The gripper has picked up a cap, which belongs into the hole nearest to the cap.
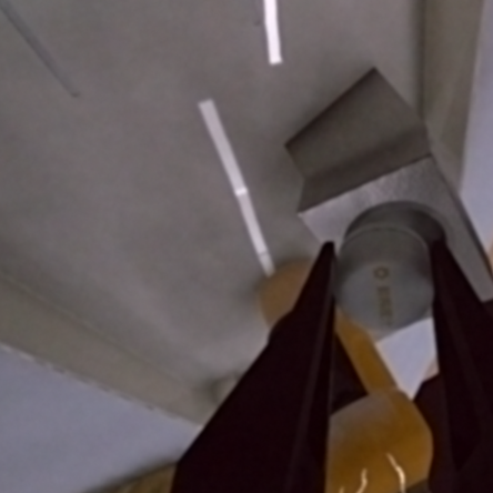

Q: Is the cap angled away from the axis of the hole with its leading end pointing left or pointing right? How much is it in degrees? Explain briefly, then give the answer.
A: Leading end at x=382, y=261
10 mm back along its center line: x=383, y=279
If it were straight, that would be at x=383, y=281
The difference has a component of 0.6 px right
At about 3.14 px/mm, that's 0.6 / 3.14 = 0.2 mm
Its tail end leans asin(0.2 / 10) = 1° that way, so its leading end points left
Answer: Left, 1°
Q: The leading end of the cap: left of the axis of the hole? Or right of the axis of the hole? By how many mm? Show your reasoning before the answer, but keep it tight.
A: Leading end at x=382, y=261, hole at x=398, y=247
Gap along the axis ≈ 16.4 mm
Pushed straight in, it lands at x=381, y=231
Its miss has a component of 16.0 px left
Scale that way ≈ 2.7 px/mm
Offset = 16.0 / 2.7 = 5.9 mm
Answer: Left, 5.9 mm
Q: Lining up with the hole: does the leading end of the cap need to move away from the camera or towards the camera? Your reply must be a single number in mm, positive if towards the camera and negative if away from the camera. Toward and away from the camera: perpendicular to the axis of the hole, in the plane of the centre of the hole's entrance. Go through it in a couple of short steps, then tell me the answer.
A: Leading end at x=382, y=261, hole at x=398, y=247
Gap along the axis ≈ 16.4 mm
Pushed straight in, it lands at x=381, y=231
Its miss has a component of 16.8 px towards the camera
Scale that way ≈ 2.1 px/mm
Offset = 16.8 / 2.1 = 8.0 mm
Answer: -8.0
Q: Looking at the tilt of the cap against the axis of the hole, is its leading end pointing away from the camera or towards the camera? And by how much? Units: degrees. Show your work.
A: If it were straight, the cap would be seen about 42° from end-on
It's seen about 36° from end-on
Its tail end leans 42 - 36 = 6° towards the camera, so its leading end points away from the camera
Answer: Away, 6°
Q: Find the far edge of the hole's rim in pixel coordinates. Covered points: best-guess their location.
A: x=399, y=281
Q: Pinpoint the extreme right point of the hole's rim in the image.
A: x=447, y=244
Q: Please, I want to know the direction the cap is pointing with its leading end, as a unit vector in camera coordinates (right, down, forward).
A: [0.01, -0.54, 0.84]
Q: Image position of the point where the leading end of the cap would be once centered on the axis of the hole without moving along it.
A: x=400, y=277
